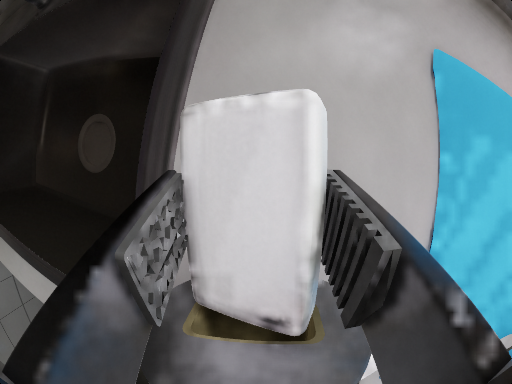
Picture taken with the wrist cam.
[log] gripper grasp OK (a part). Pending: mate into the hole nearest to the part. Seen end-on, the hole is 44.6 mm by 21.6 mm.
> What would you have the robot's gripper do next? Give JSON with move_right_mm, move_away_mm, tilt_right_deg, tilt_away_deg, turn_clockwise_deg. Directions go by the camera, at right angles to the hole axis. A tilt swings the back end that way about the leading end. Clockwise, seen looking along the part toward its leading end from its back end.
{"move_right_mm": 0.1, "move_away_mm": 0.6, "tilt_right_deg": -1, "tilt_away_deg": 0, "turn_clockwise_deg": -20}

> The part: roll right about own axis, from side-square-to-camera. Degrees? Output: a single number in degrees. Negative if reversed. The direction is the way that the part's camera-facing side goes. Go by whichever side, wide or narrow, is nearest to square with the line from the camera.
-26

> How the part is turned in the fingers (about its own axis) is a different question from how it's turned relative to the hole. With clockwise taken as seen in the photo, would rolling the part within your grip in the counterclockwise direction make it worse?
No

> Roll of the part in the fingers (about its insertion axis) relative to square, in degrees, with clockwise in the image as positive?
27°

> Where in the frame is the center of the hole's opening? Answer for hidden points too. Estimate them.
(253, 320)

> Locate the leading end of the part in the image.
(252, 310)

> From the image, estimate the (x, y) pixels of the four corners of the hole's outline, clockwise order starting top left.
(204, 299), (310, 303), (317, 340), (186, 332)

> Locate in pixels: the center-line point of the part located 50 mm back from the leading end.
(251, 166)

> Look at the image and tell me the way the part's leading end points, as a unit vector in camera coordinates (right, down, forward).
[0.00, 0.99, 0.15]

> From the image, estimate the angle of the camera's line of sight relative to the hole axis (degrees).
48°

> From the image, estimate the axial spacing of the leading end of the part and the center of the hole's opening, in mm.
5 mm

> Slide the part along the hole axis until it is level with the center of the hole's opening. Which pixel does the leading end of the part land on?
(253, 321)
